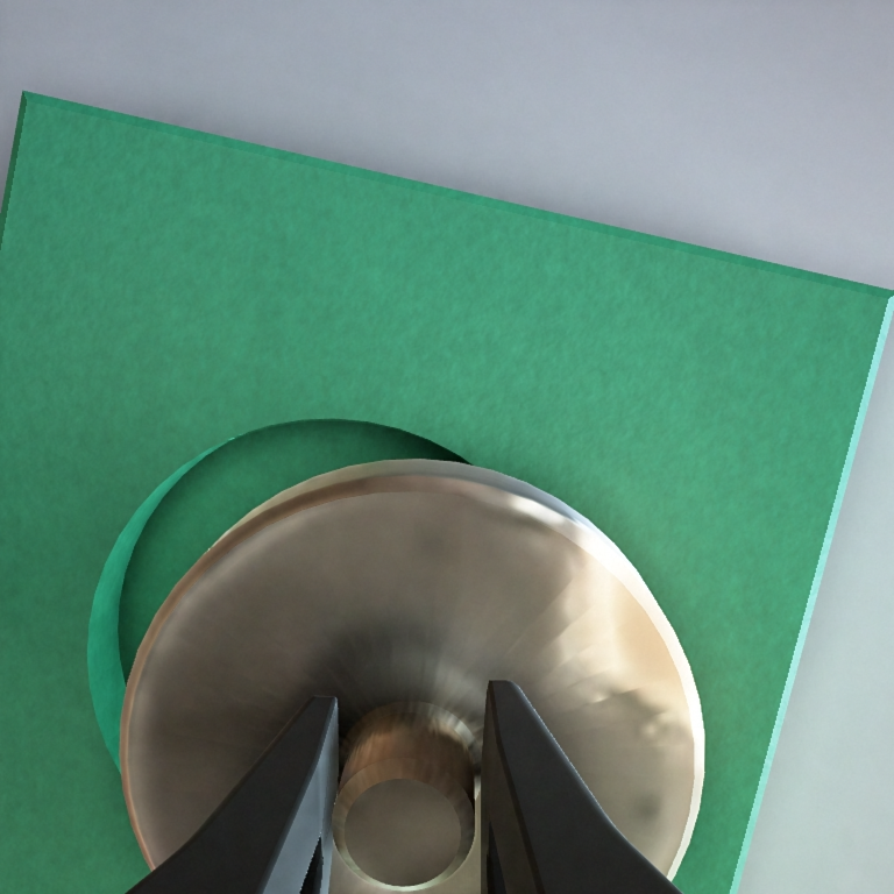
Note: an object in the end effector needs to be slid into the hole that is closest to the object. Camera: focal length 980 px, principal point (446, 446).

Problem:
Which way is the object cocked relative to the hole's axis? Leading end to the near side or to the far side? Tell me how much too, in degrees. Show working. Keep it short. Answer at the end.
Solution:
If it were straight, the object would be seen about 21° from end-on
It's seen about 25° from end-on
Its tail end leans 25 - 21 = 4° to the far side, so its leading end points to the near side
So: near side, 4°

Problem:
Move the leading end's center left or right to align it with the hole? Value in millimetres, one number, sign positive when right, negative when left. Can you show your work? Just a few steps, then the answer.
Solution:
Leading end at (415, 717), hole at (331, 662)
Gap along the axis ≈ 14.0 mm
Pushed straight in, it lands at (419, 681)
Its miss has a component of 90.5 px right
Scale that way ≈ 6.92 px/mm
Offset = 90.5 / 6.92 = 13.1 mm
So: -13.1
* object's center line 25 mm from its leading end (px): (403, 820)
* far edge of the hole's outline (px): (277, 887)
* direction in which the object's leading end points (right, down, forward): [0.02, -0.16, 0.99]
